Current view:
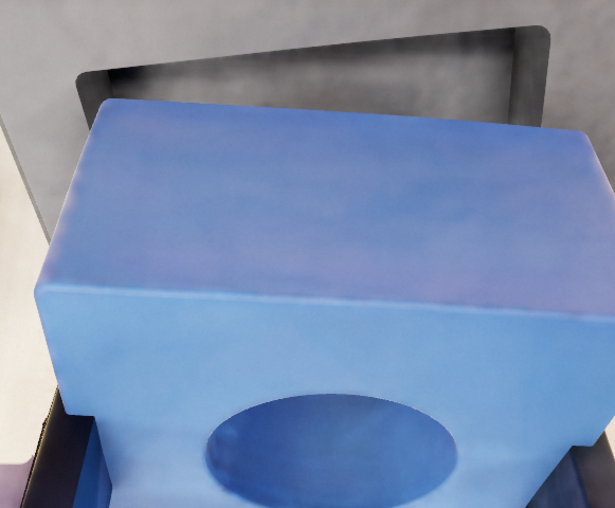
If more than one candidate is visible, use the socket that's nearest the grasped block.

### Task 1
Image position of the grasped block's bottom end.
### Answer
(326,278)
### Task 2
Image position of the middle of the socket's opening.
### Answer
(327,238)
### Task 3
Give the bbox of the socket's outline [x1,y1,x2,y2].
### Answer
[69, 21, 555, 387]
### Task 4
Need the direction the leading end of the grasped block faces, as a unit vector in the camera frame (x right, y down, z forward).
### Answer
[0.01, -0.72, 0.70]
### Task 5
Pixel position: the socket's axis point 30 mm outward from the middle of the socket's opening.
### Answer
(338,349)
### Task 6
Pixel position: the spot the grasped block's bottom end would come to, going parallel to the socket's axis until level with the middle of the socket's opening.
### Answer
(323,245)
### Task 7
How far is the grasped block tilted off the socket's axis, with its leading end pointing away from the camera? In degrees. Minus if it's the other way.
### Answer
-6
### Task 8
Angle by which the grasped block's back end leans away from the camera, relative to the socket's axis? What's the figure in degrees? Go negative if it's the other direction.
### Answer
6
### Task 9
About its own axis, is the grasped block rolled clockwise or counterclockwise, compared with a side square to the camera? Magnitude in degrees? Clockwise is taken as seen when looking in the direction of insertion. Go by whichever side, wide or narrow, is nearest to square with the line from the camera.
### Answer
clockwise, 6°
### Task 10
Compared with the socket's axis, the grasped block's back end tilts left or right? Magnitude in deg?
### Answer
left, 3°
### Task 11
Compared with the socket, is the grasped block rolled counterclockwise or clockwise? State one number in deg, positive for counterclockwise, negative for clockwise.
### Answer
-9
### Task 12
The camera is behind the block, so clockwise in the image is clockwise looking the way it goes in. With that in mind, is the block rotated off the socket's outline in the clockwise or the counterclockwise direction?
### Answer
It's rotated off in the clockwise direction.
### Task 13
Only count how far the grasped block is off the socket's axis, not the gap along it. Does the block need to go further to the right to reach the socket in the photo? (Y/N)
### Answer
Y
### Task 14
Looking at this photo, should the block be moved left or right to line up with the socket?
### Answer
It should be moved right.
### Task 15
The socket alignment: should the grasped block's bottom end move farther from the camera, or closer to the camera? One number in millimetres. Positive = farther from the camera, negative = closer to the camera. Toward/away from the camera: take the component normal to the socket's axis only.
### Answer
-1.6
